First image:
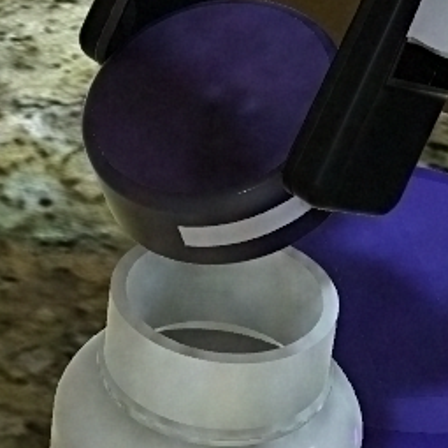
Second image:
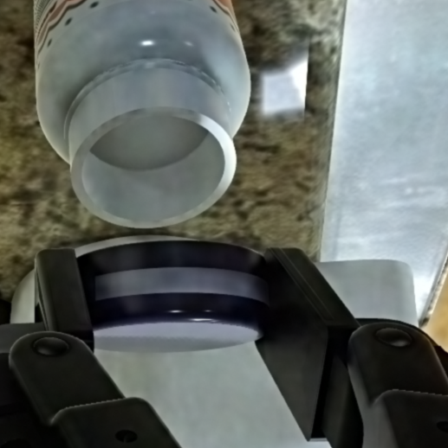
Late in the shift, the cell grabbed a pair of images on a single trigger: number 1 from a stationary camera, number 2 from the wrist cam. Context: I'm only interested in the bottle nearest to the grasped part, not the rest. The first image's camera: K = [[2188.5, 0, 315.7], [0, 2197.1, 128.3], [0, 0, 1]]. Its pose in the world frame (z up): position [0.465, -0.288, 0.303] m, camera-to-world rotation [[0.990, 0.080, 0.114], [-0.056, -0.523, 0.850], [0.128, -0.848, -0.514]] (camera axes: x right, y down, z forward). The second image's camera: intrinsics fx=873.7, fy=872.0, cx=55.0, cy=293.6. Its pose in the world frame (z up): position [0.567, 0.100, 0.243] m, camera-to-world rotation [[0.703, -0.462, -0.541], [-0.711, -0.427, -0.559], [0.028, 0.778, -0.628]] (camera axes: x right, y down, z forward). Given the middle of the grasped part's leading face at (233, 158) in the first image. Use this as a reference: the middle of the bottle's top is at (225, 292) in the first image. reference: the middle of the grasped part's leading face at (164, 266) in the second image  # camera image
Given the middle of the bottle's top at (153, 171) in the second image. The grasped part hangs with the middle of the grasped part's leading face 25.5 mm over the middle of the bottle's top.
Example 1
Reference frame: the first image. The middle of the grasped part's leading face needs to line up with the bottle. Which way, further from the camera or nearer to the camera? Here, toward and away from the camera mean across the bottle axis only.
further
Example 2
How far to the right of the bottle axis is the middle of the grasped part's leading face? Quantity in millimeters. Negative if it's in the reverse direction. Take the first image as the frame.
-1
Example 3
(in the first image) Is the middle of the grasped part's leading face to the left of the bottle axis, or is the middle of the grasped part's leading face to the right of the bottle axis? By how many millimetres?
1 mm left
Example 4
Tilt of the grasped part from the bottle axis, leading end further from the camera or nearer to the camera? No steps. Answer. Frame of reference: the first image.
further
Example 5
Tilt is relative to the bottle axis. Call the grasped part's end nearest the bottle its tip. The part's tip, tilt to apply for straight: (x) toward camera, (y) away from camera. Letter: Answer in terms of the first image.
x
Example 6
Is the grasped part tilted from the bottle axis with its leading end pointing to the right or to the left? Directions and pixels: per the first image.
right
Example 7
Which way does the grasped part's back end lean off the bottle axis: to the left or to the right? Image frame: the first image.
left
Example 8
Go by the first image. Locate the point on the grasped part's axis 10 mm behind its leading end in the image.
(218, 115)
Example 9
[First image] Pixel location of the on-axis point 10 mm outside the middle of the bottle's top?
(232, 239)
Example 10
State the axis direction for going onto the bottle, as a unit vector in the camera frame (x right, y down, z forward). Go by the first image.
[-0.13, 0.85, 0.51]
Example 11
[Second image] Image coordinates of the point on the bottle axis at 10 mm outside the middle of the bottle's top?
(157, 204)
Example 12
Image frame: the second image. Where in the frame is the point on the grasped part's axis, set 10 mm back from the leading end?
(166, 315)
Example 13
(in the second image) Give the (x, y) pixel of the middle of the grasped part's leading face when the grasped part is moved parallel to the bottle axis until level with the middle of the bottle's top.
(151, 178)
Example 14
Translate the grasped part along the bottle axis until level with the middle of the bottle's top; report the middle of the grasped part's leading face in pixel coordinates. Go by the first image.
(215, 296)
